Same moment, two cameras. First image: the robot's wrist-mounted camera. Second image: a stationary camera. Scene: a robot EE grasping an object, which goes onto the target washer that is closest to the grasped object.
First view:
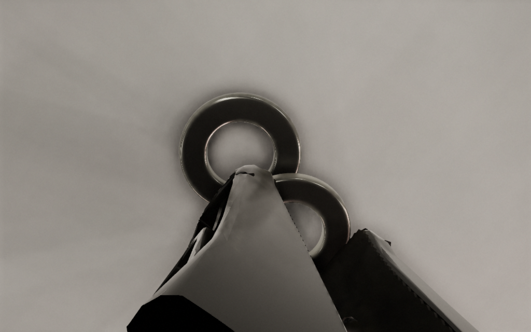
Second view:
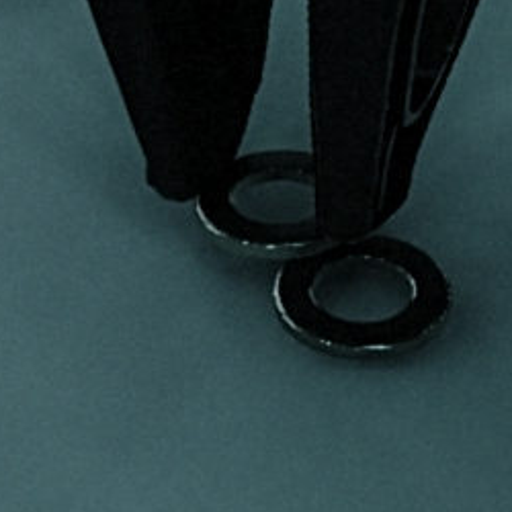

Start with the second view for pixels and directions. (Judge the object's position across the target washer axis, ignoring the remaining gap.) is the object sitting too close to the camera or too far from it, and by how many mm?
too far from the camera, 10.2 mm
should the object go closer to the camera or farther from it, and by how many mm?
closer to the camera, 10.2 mm
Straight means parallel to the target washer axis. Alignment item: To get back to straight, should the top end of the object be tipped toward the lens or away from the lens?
The top end should be tipped 3° toward the lens.
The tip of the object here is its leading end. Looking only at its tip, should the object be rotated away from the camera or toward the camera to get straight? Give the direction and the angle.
Away from the camera, 3°
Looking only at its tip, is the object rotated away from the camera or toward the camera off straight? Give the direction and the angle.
Toward the camera, 3°
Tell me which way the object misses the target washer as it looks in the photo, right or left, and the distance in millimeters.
Left, 9.3 millimeters
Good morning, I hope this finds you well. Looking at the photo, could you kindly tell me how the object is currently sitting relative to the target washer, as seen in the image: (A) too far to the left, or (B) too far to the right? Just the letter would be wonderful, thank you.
A
